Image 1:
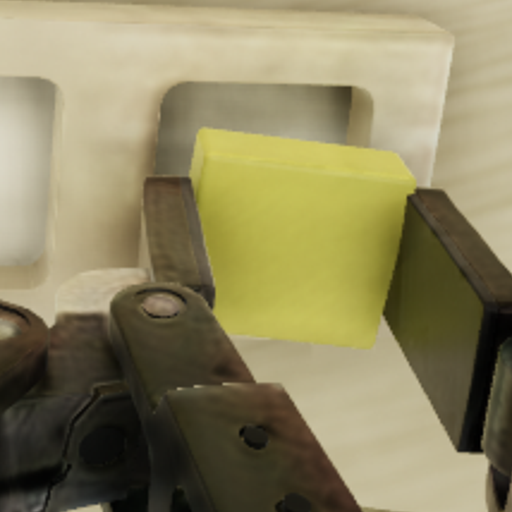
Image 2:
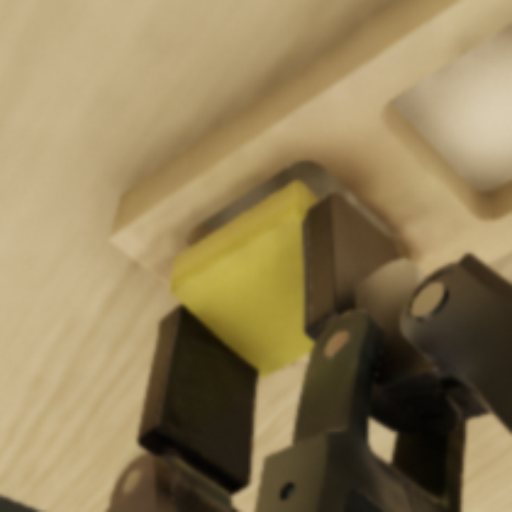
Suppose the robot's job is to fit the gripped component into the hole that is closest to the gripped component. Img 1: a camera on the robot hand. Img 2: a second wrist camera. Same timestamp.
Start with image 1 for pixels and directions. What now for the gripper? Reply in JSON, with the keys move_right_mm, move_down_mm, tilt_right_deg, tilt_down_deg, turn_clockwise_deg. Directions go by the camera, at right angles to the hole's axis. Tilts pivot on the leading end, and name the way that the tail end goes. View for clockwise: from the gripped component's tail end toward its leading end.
{"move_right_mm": -1.8, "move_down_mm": -3.4, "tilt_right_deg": 7, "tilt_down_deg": -3, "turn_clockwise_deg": -4}

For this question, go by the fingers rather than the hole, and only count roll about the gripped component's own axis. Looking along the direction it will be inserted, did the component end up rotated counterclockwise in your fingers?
No

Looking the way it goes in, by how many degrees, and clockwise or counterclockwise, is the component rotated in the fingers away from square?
It's rotated 6° clockwise away from square.
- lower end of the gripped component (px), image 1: (279, 223)
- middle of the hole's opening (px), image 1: (259, 189)
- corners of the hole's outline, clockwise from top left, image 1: (162, 79), (378, 86), (347, 291), (142, 291)
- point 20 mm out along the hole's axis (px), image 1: (299, 241)
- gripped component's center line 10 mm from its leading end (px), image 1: (292, 253)
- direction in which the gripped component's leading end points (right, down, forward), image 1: [-0.03, -0.32, 0.95]
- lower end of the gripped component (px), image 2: (280, 265)
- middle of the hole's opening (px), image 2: (301, 250)
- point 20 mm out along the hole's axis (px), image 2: (294, 323)
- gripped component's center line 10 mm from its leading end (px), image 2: (279, 297)
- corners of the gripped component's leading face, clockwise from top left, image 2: (172, 256), (298, 175), (388, 274), (264, 345)
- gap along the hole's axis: 5.8 mm
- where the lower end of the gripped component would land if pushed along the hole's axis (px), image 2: (282, 245)
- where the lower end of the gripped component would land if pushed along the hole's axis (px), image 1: (268, 209)

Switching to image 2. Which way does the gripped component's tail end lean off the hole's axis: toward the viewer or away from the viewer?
toward

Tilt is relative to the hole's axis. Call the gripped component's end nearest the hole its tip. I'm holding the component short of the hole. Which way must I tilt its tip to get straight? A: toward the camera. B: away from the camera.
A
